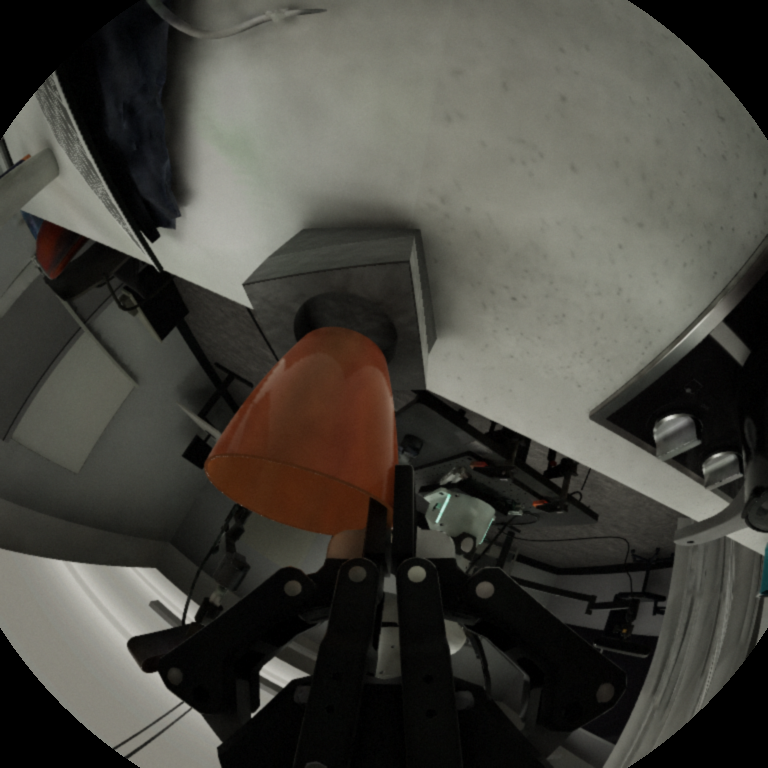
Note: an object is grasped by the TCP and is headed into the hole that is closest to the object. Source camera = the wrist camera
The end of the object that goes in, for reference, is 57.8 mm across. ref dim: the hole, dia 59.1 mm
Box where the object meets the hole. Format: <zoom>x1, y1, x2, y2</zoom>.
<zoom>140, 160, 530, 550</zoom>
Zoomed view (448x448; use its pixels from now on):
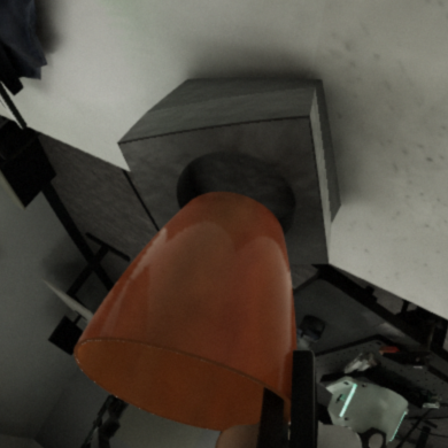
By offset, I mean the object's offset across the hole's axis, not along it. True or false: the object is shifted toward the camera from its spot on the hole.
False
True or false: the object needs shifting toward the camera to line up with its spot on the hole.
True
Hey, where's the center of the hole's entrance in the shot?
[234, 204]
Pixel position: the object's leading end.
[231, 232]
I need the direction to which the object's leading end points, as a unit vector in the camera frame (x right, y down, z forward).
[0.14, -0.73, 0.67]
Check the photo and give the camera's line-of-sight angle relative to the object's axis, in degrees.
46
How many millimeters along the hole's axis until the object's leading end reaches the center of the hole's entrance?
13.9 mm
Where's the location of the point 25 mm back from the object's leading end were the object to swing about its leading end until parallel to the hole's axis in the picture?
[217, 274]
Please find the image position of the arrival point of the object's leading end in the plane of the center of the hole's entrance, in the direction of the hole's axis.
[238, 213]
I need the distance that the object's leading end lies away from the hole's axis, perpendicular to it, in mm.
5.6
